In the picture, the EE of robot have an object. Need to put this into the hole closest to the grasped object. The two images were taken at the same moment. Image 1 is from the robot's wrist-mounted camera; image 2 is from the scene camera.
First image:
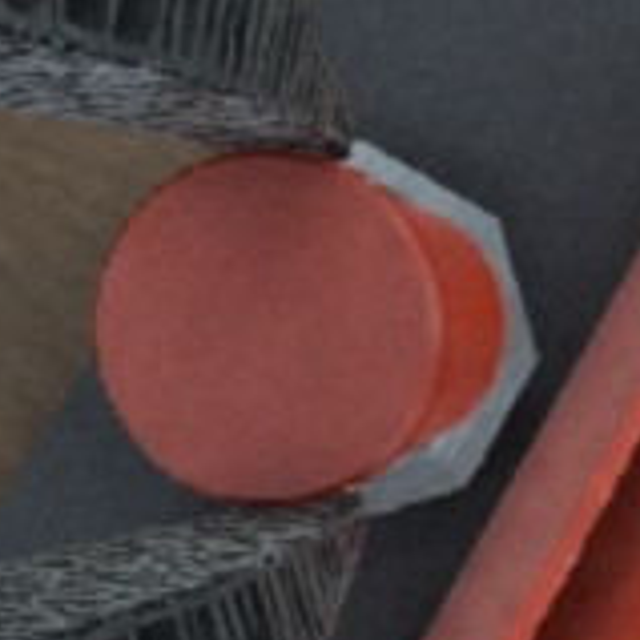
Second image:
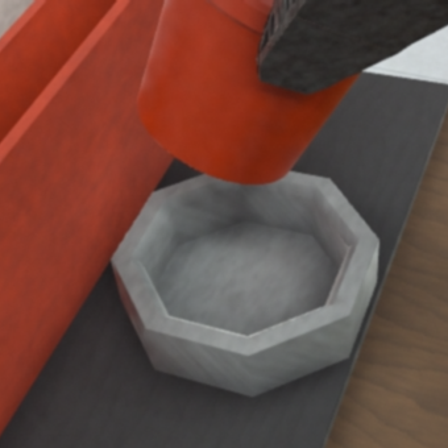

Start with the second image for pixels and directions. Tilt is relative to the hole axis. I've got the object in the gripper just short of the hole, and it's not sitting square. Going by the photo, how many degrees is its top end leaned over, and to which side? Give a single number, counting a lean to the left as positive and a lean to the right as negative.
-28.1°
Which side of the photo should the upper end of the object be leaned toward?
The left.
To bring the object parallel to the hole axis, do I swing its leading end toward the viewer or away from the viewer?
Away
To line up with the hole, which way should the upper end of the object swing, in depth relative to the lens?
Toward the lens
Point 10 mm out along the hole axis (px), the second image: [240, 215]
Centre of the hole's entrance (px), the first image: [340, 334]
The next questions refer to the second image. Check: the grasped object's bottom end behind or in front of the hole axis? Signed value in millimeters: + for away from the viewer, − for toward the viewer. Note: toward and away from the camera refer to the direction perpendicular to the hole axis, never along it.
-0.5
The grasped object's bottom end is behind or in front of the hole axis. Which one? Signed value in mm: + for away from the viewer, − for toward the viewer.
-0.5
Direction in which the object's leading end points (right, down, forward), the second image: [-0.37, 0.70, 0.61]
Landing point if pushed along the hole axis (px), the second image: [229, 252]
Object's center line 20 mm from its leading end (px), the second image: [259, 40]
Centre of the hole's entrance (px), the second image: [243, 248]
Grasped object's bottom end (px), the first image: [386, 325]
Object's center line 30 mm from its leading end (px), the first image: [279, 328]
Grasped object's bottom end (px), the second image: [215, 130]
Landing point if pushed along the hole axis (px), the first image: [361, 332]
